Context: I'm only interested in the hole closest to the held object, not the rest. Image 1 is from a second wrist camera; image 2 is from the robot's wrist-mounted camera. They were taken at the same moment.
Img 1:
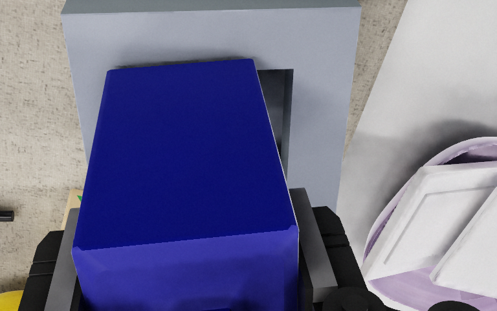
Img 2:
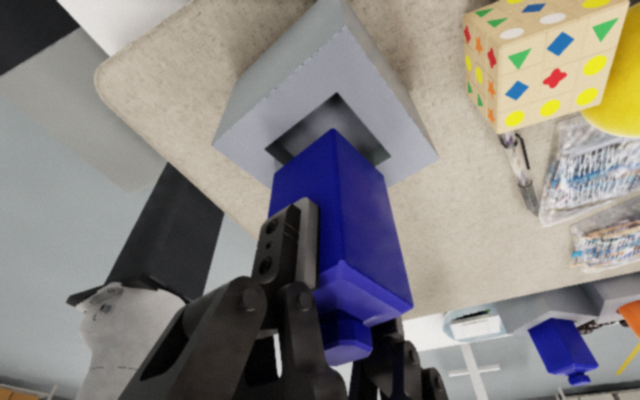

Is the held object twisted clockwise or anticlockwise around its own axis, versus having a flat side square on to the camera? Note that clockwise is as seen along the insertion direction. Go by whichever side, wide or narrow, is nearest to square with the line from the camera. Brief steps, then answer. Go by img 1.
Across its leading end, its midline runs from [117, 131] to [256, 119]
Square to the camera, that would run from [117, 128] to [256, 123]
So it's rolled about 3° anticlockwise
=> Anticlockwise
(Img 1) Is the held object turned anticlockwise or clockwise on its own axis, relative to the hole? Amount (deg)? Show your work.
Across its leading end, its midline runs from [117, 131] to [256, 119]
Matched to the hole, that would run from [117, 128] to [256, 122]
So it's rolled about 3° anticlockwise
=> Anticlockwise, 3°
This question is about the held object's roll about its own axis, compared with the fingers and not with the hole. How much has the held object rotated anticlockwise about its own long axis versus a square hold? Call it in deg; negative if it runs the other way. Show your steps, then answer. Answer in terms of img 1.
Across its leading end, its midline runs from [117, 131] to [256, 119]
Square in the fingers, that would run from [117, 130] to [256, 120]
So it's rolled about 1° anticlockwise
=> +1
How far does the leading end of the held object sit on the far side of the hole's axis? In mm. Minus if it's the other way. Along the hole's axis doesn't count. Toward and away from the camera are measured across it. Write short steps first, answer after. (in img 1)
Img 1: leading end at [187, 125], hole at [217, 137]
Img 2: leading end at [329, 174], hole at [328, 152]
Let g be the gap along the axis, d the offset away from img 1's camera, and s the offset to the right in img 1
s ≈ -9.4 mm
In img 1 it looks -4.7 mm out along the axis: 0.54 g + 0.84 d + 0.04 s = -4.7
In img 2 it looks 12.2 mm out along the axis: 0.6 g - 0.48 d - 0.64 s = 12.2
Solving: g = 4.1 mm, d = -7.8 mm
=> -7.8
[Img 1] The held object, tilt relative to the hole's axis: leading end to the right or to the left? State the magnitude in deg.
Left, 1°
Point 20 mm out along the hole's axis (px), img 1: [220, 172]
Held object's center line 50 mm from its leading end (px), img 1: [192, 229]
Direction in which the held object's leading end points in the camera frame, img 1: [-0.11, -0.56, 0.82]
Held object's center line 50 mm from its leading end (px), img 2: [332, 248]
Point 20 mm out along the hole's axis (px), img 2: [330, 177]
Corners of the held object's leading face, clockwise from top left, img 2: [272, 173], [333, 125], [384, 176], [326, 212]
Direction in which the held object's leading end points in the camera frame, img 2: [-0.01, -0.71, 0.70]
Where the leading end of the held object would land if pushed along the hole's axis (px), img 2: [328, 170]
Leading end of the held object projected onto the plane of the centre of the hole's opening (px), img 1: [187, 119]
